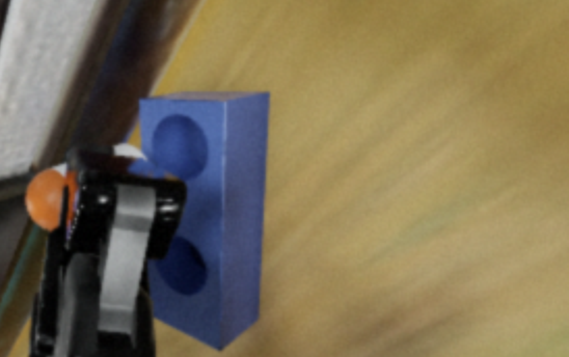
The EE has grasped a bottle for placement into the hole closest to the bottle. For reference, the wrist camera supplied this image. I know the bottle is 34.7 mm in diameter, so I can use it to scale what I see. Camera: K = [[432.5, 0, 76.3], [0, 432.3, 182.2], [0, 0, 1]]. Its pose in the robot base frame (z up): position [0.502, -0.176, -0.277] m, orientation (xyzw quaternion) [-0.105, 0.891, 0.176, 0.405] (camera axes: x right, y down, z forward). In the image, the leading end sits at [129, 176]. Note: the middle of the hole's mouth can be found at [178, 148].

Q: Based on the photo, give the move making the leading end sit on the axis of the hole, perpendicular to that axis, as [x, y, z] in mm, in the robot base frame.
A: [-0.5, -8.0, 0.0]
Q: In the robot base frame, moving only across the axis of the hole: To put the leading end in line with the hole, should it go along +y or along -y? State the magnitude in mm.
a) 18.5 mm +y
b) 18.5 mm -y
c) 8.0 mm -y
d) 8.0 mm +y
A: c
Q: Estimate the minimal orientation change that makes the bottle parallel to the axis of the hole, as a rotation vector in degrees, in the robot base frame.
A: [2, -4, 0]
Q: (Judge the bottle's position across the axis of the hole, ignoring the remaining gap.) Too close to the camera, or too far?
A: Too far.
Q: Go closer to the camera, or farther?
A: Closer.
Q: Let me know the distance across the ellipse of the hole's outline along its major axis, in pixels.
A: 68 px
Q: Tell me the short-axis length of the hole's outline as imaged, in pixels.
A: 55 px
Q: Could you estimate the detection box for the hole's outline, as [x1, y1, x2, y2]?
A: [151, 114, 208, 181]
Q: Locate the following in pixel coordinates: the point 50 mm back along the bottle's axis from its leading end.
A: [49, 201]
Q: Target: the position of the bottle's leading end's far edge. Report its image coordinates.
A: [110, 182]
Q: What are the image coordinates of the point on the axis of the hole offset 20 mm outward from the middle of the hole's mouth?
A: [155, 155]
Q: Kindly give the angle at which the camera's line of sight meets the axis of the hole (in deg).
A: 38.5 degrees
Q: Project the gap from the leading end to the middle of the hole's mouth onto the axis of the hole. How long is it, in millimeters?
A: 38.8 mm
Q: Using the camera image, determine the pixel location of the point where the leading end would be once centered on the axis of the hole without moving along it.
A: [132, 162]
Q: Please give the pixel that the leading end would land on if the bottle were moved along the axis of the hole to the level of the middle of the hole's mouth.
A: [175, 161]
